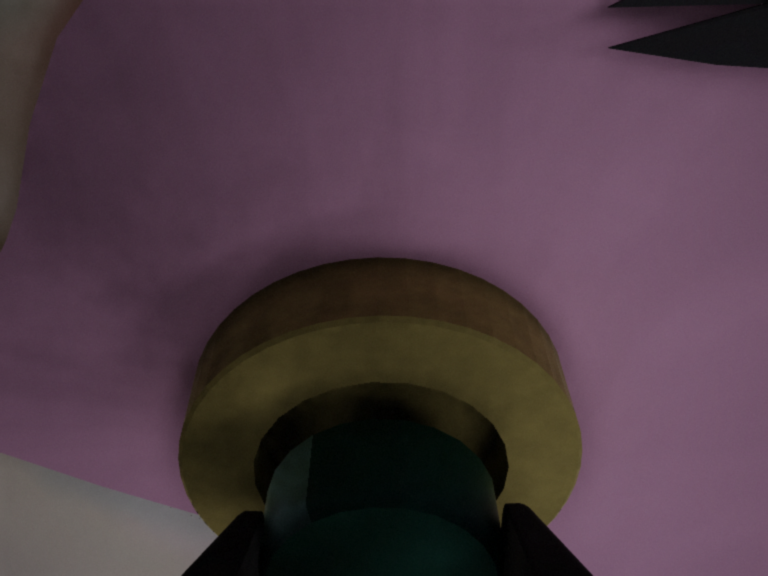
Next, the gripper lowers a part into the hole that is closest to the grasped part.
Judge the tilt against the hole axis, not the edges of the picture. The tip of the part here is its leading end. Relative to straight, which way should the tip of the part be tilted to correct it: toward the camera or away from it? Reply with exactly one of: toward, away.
toward
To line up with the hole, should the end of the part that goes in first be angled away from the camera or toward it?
toward
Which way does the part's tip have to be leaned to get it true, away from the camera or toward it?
Toward
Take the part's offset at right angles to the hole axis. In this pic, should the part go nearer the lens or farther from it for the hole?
Nearer
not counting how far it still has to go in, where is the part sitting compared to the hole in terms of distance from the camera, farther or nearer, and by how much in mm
farther, 4 mm
